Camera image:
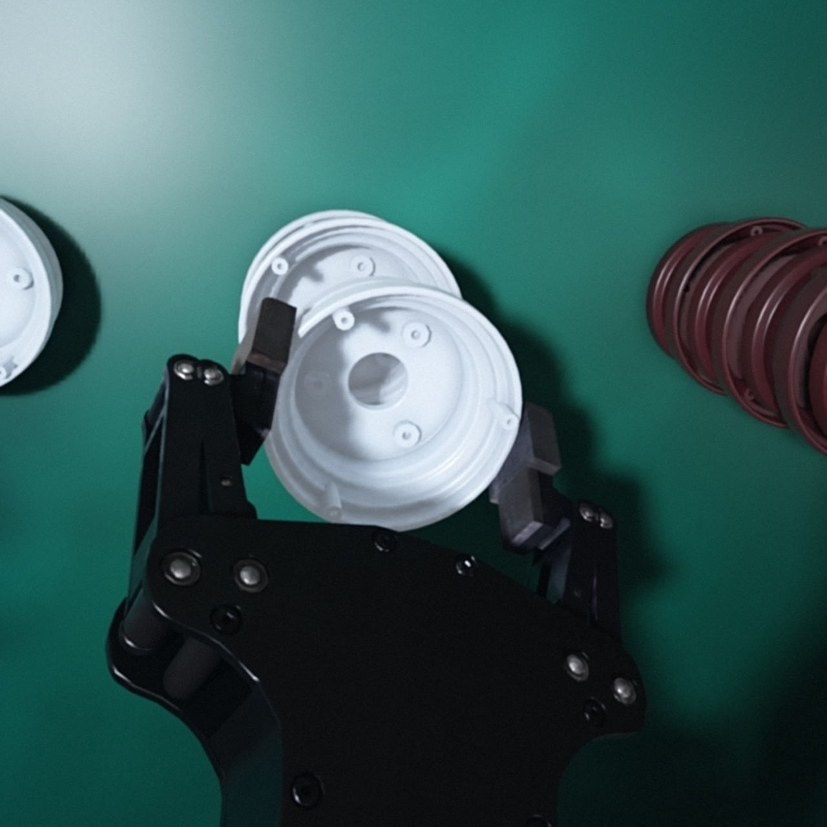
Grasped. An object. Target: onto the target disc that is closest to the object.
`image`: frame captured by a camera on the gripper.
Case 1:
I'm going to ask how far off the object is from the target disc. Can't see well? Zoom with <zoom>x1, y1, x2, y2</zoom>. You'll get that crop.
<zoom>150, 100, 650, 600</zoom>
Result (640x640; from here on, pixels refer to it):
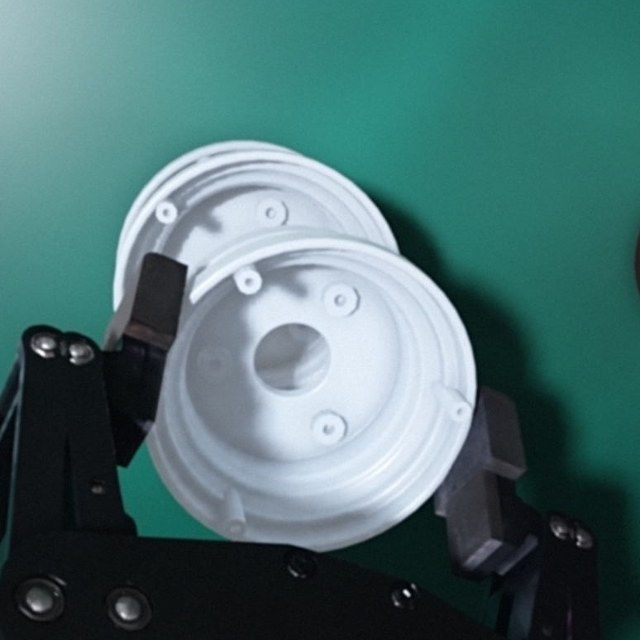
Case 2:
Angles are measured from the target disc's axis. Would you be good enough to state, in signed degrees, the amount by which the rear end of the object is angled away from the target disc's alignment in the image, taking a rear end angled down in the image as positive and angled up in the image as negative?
+4°
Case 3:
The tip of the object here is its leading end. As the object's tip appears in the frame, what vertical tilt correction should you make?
Tip tilted down
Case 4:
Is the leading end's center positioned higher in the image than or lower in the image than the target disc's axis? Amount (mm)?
9.4 mm lower
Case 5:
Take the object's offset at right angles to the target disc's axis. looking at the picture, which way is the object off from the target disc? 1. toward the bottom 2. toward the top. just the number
1
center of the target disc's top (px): (263, 301)
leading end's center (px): (289, 354)
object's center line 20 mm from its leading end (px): (307, 390)
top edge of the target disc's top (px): (259, 150)
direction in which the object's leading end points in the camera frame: [-0.20, -0.37, 0.91]
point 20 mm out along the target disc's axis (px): (273, 324)
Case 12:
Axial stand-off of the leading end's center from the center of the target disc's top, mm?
Hard to tell when looking along the axis: roughly 1 to 22 mm. A look from the side would help.
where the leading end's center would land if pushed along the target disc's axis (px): (285, 345)
